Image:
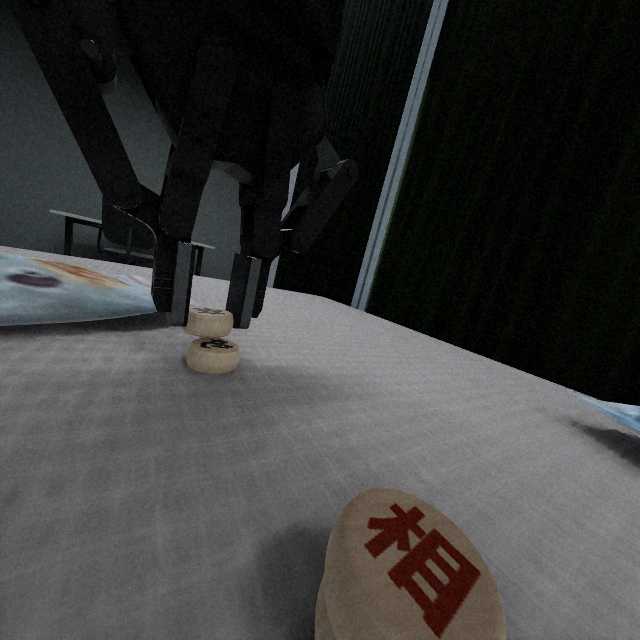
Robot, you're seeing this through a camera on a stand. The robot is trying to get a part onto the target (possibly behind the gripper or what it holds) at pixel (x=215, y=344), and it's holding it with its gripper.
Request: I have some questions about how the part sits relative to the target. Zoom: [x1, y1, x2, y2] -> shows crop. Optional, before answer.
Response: [140, 260, 280, 400]
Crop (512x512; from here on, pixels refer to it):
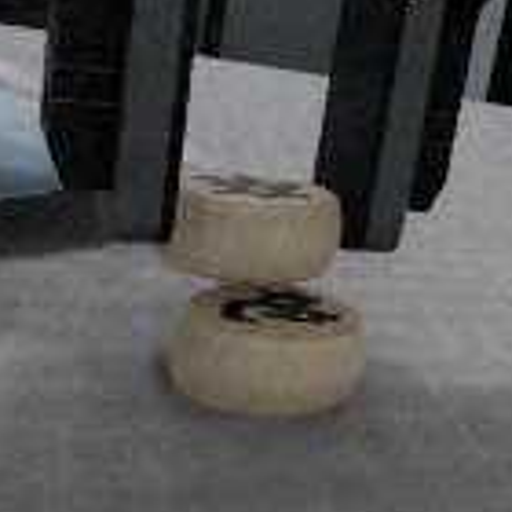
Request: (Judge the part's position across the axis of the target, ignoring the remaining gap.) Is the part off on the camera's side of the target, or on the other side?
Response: the other side
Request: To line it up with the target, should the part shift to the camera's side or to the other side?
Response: the camera's side
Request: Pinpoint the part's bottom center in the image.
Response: (243, 260)
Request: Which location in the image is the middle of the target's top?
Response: (276, 309)
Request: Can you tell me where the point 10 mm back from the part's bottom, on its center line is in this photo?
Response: (253, 191)
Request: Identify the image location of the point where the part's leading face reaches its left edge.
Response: (150, 250)
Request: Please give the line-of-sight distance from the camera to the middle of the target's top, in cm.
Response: 13.9 cm
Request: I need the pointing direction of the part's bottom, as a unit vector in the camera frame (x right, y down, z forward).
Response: [-0.21, 0.96, 0.18]
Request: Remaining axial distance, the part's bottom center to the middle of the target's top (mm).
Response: 3.9 mm
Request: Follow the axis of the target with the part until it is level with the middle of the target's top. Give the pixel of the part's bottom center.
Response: (239, 286)
